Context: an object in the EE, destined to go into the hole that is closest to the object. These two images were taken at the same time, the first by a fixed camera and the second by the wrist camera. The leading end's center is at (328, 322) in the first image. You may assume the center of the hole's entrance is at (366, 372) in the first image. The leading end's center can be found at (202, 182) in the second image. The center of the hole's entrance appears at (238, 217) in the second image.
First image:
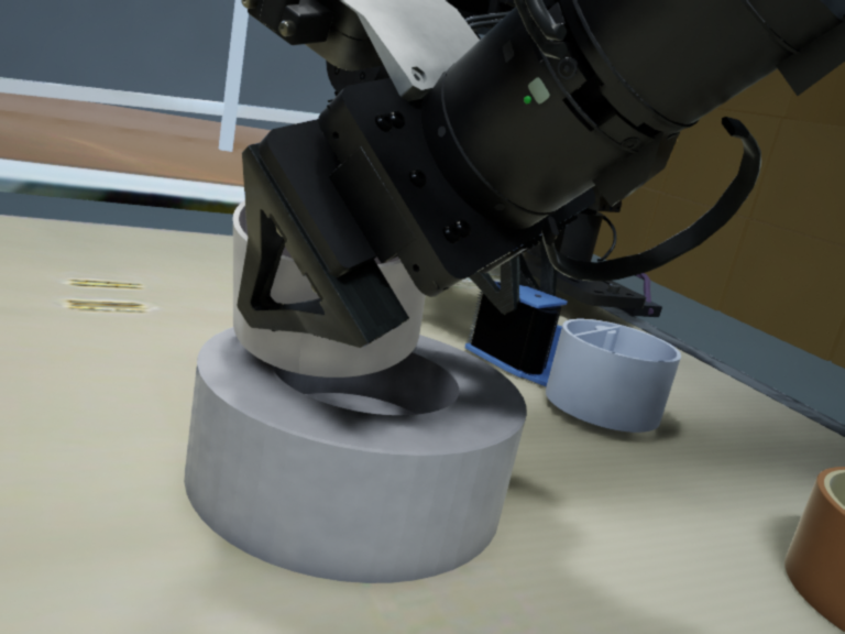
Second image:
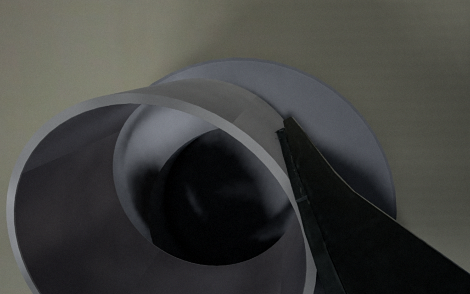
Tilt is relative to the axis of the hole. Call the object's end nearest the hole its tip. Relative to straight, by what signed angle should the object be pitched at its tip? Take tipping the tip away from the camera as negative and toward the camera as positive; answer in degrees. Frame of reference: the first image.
+14°

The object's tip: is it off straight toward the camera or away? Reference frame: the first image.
Away, by 14°.

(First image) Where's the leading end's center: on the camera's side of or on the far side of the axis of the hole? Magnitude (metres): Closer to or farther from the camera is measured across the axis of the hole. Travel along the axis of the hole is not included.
far side, 0.0120 m

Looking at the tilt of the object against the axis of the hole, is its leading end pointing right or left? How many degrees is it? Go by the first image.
right, 4°

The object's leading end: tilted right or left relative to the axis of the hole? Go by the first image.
right
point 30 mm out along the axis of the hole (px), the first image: (379, 306)
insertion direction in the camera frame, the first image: [-0.19, 0.94, 0.29]
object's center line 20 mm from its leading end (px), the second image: (186, 205)
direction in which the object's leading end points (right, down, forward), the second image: [0.17, -0.28, 0.95]
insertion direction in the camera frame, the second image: [0.02, -0.09, 1.00]
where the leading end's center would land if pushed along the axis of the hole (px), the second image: (206, 175)
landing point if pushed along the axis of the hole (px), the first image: (322, 354)

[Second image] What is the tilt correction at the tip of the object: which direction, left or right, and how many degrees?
Left, 9°
